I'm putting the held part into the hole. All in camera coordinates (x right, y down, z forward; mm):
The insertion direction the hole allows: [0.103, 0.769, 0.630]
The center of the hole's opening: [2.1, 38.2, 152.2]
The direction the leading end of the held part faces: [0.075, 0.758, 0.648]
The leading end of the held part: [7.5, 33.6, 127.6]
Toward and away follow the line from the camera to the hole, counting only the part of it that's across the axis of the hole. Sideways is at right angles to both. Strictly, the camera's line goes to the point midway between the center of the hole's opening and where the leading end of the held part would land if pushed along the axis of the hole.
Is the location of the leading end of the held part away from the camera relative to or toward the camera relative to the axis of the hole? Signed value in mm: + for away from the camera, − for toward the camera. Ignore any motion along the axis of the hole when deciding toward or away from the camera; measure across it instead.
-16.7
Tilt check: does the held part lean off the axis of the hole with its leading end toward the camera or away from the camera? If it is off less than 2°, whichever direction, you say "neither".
neither
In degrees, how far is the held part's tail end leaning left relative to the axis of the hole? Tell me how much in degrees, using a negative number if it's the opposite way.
-1.5
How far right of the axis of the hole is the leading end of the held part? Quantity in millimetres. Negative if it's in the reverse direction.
6.0
